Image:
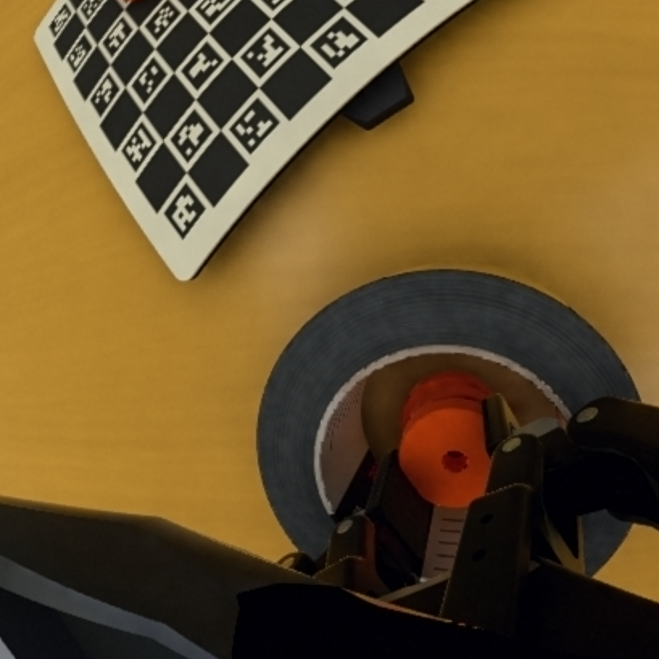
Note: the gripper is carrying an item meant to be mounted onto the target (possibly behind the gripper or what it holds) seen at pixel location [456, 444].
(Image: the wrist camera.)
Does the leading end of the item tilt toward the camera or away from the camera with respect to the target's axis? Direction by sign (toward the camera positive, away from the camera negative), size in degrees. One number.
1.3
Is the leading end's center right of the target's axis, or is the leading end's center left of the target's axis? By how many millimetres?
0 mm
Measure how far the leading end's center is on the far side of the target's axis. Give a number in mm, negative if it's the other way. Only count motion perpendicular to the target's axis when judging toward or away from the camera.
0
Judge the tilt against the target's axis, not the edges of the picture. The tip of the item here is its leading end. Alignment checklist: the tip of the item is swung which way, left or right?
left
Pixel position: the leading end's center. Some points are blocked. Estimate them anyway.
(455, 447)
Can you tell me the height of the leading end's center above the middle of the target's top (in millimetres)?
3
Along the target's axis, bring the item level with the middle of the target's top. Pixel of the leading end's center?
(455, 444)
